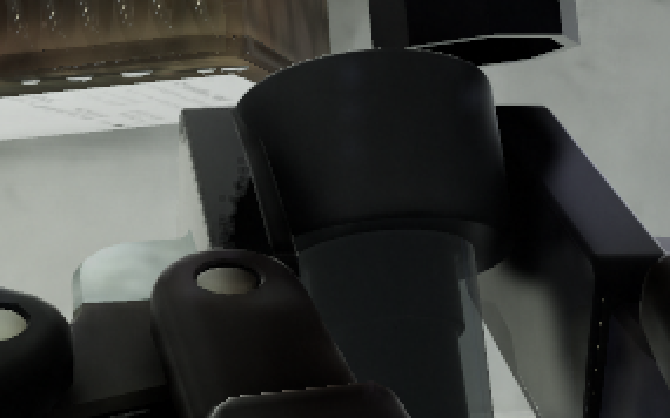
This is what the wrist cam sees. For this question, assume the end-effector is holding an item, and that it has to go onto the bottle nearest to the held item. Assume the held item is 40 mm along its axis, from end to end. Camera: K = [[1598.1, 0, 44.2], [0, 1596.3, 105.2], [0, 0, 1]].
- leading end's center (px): (360, 101)
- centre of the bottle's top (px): (474, 53)
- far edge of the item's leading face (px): (370, 147)
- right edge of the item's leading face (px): (491, 84)
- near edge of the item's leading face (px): (349, 47)
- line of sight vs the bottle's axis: 81°
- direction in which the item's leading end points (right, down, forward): [-0.03, -0.91, 0.41]
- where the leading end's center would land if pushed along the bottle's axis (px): (356, 57)
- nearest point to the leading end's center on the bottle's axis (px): (479, 96)
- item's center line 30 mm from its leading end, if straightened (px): (386, 398)

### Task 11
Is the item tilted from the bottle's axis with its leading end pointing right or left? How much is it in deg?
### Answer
left, 3°

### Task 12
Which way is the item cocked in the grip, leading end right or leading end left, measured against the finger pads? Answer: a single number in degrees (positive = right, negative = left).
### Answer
-1

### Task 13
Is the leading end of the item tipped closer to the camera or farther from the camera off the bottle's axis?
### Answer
farther

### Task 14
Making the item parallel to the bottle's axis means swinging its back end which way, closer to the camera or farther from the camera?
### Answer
farther
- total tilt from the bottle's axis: 16°
